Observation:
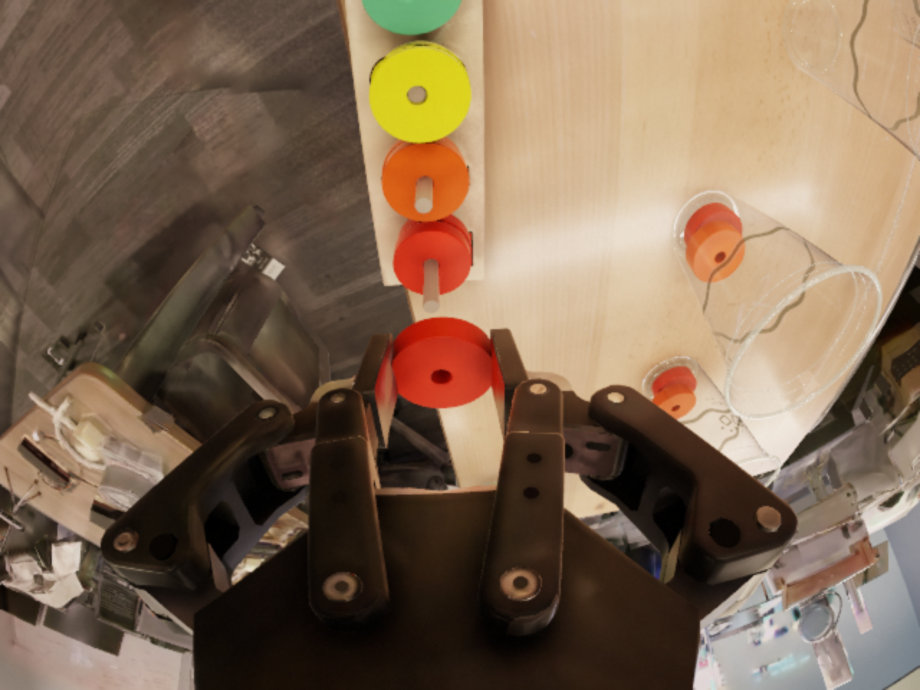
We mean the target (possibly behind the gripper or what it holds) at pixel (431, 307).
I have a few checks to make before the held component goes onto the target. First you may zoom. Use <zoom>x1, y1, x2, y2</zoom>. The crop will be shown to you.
<zoom>360, 270, 510, 420</zoom>
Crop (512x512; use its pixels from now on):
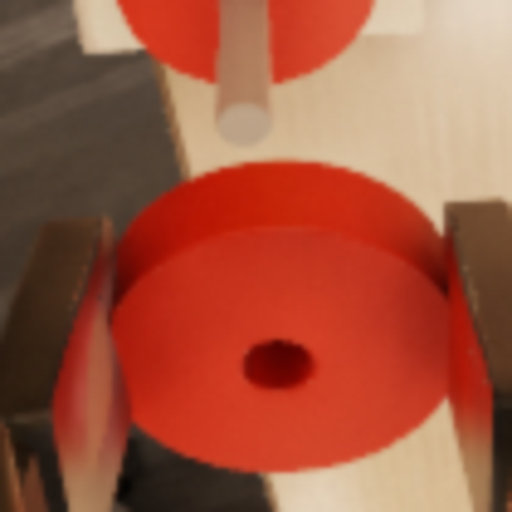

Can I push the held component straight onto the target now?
Not yet. Shift the held component 3.6 mm left and 1.6 mm away from the camera. Then push it straight on.

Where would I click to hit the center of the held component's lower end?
[280, 290]

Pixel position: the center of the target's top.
[244, 126]

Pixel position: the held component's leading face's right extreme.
[453, 286]

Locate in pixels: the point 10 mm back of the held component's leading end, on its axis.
[283, 361]

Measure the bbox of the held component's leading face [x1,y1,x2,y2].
[107, 156, 452, 404]

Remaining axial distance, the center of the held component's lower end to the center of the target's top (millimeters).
29.6 mm

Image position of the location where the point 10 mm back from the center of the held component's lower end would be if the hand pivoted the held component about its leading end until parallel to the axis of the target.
[283, 361]

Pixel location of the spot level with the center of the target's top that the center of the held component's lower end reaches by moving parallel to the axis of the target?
[273, 115]
